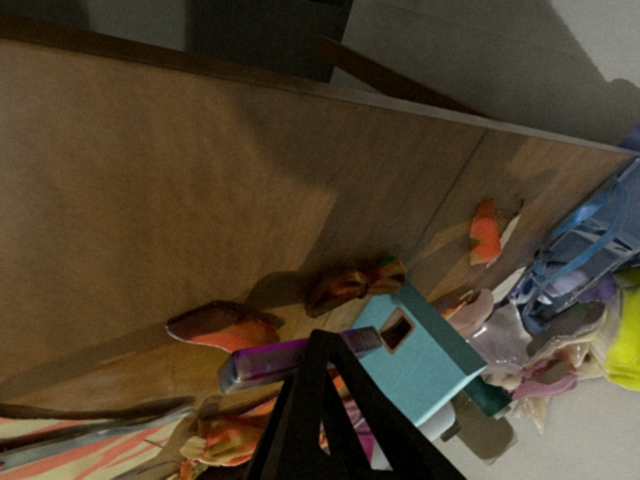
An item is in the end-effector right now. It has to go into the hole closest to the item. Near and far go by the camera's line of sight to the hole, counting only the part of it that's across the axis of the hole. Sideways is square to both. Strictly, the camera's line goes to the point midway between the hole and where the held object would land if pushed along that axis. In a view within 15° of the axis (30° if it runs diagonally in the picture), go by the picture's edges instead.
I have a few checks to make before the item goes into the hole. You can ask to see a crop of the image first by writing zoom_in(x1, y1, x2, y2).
zoom_in(210, 200, 460, 450)
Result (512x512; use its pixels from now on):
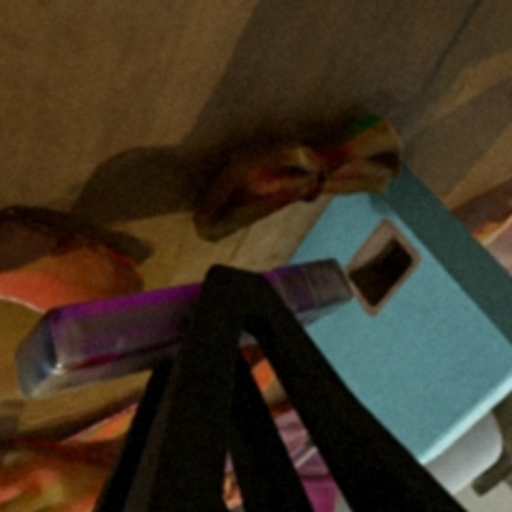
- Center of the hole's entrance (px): (378, 267)
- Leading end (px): (324, 292)
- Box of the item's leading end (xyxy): [296, 257, 355, 323]
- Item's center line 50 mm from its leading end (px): (172, 326)
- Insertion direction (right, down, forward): [0.76, 0.04, 0.64]
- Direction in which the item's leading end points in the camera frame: [0.78, 0.06, 0.62]
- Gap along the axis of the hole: 29.7 mm
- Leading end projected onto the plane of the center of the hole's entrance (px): (388, 274)
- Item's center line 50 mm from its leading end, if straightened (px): (175, 333)
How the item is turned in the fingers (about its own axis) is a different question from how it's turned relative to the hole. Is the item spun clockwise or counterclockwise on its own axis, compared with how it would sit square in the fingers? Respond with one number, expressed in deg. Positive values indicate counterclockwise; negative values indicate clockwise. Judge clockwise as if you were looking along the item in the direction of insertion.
-11
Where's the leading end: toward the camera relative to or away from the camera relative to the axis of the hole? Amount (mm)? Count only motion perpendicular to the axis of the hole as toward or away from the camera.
Toward, 2.8 mm
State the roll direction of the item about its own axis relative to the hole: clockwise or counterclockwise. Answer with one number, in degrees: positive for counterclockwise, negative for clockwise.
-13
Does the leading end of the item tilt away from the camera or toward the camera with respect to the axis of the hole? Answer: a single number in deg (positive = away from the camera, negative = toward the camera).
-1
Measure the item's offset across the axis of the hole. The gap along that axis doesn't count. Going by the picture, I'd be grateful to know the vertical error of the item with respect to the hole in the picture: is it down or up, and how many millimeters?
Down, 2.8 mm
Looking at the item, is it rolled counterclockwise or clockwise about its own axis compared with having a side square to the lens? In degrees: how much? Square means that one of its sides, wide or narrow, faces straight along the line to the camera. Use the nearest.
Counterclockwise, 16°
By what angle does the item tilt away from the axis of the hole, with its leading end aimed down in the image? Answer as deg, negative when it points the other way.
2
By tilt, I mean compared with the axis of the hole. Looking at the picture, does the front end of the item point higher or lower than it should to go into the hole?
lower
